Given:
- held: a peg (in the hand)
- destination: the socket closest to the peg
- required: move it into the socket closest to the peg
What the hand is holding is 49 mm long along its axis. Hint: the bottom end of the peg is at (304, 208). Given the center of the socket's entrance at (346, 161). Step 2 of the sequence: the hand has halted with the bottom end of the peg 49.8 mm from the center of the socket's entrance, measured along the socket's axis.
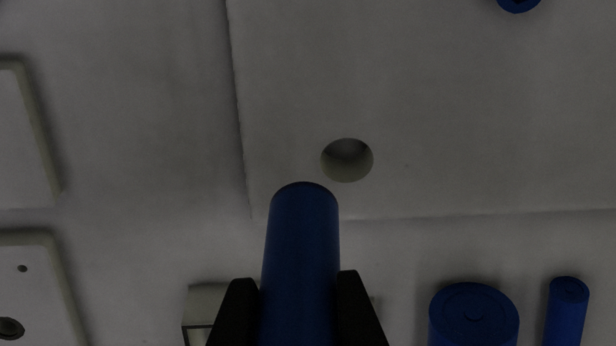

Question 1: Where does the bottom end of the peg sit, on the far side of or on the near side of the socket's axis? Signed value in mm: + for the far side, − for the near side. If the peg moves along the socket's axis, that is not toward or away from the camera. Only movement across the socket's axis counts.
-20.7

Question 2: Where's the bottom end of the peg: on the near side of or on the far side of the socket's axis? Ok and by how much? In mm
Near side, 20.7 mm

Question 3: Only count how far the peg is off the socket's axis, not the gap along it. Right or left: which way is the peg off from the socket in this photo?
It's off to the left.

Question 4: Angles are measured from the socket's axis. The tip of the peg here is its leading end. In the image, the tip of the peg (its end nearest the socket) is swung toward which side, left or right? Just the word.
right
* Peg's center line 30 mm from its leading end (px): (299, 303)
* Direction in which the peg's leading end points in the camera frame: [-0.01, -0.52, 0.86]
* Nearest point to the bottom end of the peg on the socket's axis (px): (358, 271)
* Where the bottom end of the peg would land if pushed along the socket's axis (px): (303, 105)
